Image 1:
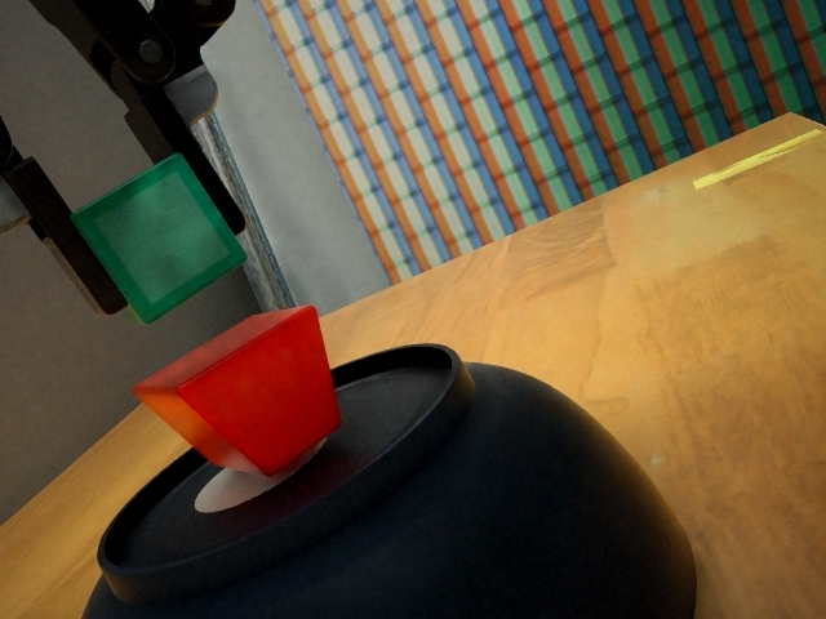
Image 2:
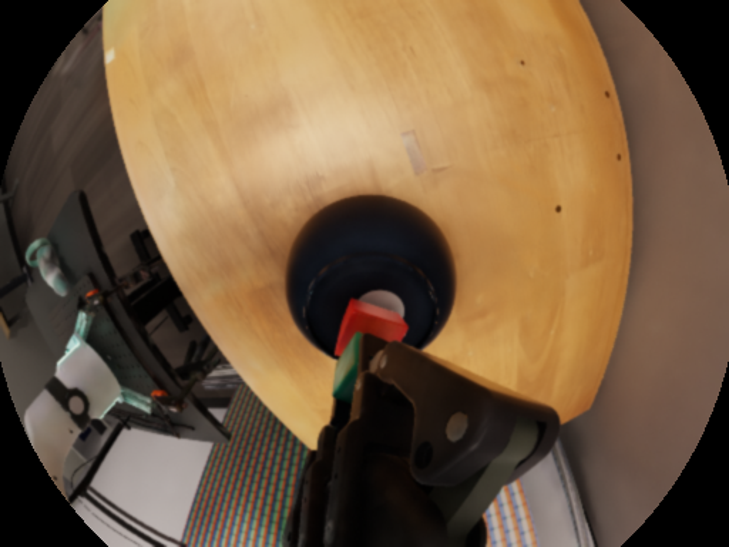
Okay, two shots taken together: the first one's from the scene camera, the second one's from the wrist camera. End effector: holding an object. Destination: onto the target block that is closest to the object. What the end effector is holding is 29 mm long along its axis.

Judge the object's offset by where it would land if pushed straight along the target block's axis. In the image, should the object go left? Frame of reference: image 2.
No
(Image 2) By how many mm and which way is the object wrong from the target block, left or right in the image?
2.9 mm left
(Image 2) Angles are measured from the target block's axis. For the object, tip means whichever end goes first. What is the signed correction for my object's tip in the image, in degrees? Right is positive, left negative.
2°
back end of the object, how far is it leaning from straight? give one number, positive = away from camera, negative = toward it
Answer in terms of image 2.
-4°
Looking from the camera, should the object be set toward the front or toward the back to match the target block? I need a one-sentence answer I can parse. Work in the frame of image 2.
It should be set toward the back.
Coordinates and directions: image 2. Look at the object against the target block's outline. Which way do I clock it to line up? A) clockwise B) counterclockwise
B
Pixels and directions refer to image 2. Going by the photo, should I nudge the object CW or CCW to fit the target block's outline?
Nudge it 9° CCW.
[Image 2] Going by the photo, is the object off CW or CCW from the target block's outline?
It's off 9° CW.
